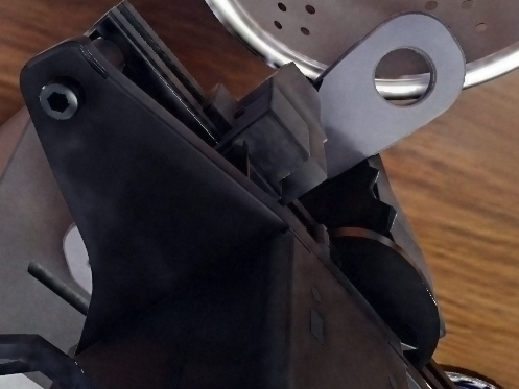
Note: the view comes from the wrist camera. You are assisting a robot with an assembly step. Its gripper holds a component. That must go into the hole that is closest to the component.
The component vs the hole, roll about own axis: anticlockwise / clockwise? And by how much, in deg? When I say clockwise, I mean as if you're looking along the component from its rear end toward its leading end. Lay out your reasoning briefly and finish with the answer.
Across its leading end, its midline runs from [63, 266] to [136, 347]
Matched to the hole, that would run from [61, 274] to [137, 338]
So it's rolled about 17° clockwise
=> 17° clockwise
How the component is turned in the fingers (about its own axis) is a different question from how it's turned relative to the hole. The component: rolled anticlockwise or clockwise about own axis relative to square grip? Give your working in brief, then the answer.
Across its leading end, its midline runs from [63, 266] to [136, 347]
Square in the fingers, that would run from [62, 268] to [137, 345]
So it's rolled about 5° clockwise
=> Clockwise
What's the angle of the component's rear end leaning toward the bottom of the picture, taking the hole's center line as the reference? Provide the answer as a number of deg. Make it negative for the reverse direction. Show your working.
Leading end at [100, 307]
50 mm back along its center line: [265, 179]
If it were straight, that would be at [268, 199]
The difference has a component of 18.6 px toward the top of the picture
At about 4.63 px/mm, that's 18.6 / 4.63 = 4.0 mm
Its rear end leans asin(4.0 / 50) = 5° that way, so its leading end points toward the bottom of the picture
=> -5
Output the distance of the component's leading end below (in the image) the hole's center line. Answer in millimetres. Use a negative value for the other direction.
-0.6
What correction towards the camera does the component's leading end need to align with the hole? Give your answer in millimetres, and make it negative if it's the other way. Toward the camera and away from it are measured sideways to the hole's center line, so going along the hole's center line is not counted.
2.8
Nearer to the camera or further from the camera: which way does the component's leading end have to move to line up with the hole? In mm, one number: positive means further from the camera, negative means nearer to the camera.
-2.8
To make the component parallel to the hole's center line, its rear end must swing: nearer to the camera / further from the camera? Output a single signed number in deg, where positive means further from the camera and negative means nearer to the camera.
-12
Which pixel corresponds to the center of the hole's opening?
[94, 314]
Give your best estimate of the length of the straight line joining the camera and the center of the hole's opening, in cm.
15.7 cm
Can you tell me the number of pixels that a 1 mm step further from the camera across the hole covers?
2.6
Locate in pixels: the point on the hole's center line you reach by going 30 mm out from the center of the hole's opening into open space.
[190, 252]
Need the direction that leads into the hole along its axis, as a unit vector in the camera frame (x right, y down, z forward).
[-0.75, 0.54, 0.38]
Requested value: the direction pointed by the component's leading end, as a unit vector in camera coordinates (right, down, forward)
[-0.77, 0.62, 0.18]
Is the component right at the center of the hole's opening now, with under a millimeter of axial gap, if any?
Yes
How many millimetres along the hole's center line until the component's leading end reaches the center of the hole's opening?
0.6 mm
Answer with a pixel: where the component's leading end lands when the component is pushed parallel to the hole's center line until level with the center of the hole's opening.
[98, 308]
